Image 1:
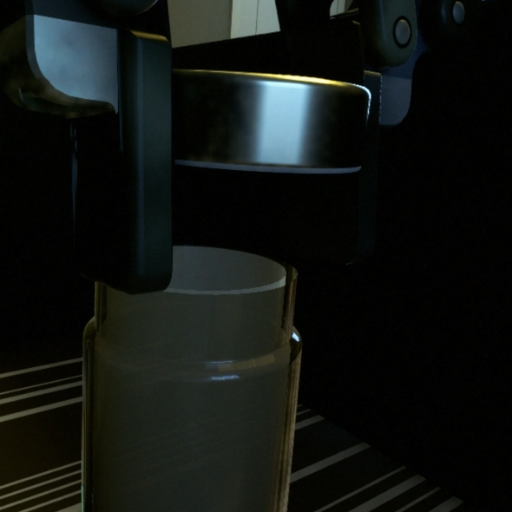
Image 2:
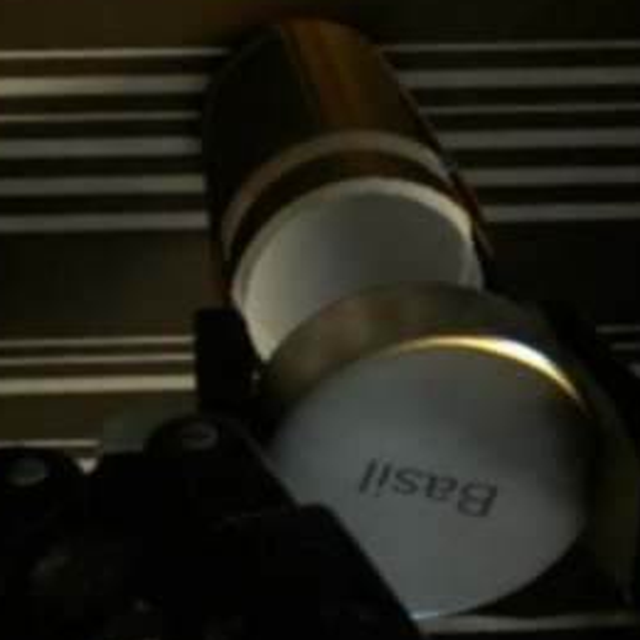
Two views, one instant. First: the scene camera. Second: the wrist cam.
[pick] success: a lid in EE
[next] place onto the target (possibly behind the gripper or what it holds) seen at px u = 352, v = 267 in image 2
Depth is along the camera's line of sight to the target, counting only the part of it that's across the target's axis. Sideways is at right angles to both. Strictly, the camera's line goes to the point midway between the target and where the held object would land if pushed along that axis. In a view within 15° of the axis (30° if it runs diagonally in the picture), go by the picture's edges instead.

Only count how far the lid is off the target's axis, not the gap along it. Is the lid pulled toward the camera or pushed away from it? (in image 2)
pushed
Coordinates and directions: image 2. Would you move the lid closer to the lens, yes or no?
Yes
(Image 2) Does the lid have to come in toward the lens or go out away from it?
in
